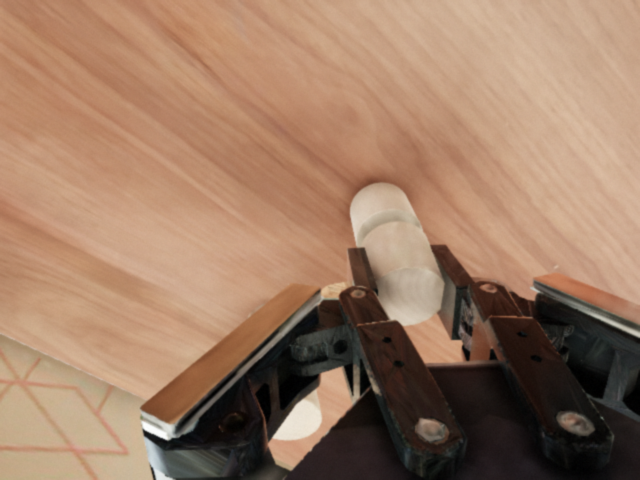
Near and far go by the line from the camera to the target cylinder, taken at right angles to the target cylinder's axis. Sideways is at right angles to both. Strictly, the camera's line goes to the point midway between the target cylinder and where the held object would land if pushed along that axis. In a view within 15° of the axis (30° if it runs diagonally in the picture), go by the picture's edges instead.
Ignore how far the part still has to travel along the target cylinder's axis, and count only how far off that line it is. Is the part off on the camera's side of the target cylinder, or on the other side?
the other side
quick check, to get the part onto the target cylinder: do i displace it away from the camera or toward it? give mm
toward the camera, 2.6 mm
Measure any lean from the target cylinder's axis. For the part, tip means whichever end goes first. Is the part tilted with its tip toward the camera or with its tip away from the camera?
It's tilted 3.0° with its tip toward the camera.
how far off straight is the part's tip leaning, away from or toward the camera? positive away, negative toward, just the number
-3.0°
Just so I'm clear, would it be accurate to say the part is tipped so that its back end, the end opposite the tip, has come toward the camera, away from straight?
No
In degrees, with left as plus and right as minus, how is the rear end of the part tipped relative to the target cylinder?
+2.0°
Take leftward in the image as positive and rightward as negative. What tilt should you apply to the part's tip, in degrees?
2.0°
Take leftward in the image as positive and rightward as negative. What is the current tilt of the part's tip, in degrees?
-2.0°
